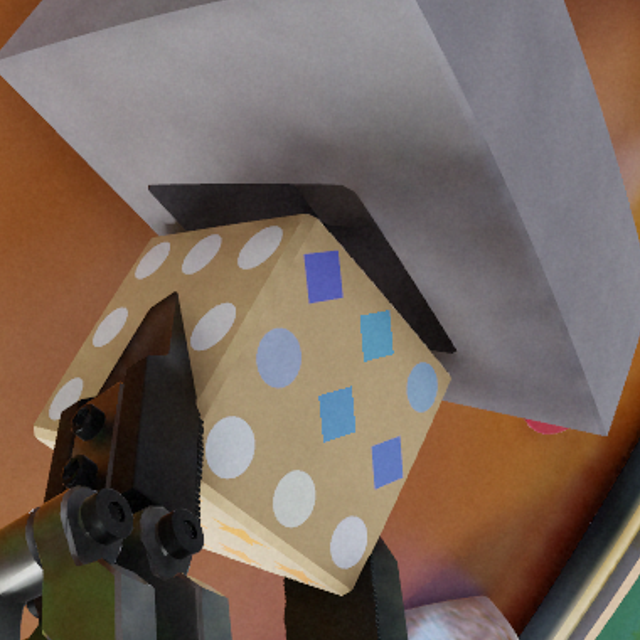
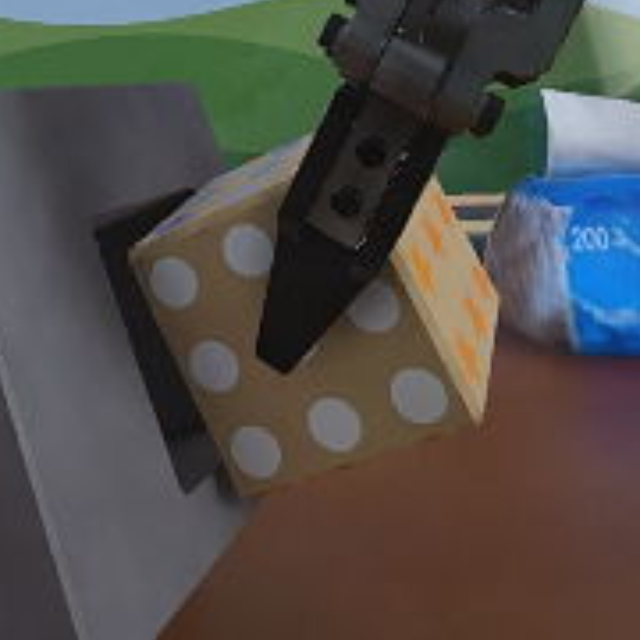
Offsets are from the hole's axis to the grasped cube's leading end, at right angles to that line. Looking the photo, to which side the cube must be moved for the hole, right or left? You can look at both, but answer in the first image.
Left

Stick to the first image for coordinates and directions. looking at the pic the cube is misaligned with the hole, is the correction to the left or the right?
to the left

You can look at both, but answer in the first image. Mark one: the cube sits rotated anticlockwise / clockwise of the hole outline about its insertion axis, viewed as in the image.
anticlockwise

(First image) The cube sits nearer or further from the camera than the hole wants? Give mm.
Further, 8.6 mm.

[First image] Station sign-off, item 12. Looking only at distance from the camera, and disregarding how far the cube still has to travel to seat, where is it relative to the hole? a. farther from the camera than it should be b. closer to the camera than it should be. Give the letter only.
a

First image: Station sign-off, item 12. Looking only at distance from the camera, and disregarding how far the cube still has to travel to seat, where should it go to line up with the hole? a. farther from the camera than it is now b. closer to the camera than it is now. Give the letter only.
b

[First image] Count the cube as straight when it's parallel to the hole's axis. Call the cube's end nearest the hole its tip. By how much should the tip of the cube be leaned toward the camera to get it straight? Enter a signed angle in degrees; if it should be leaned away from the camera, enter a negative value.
3°
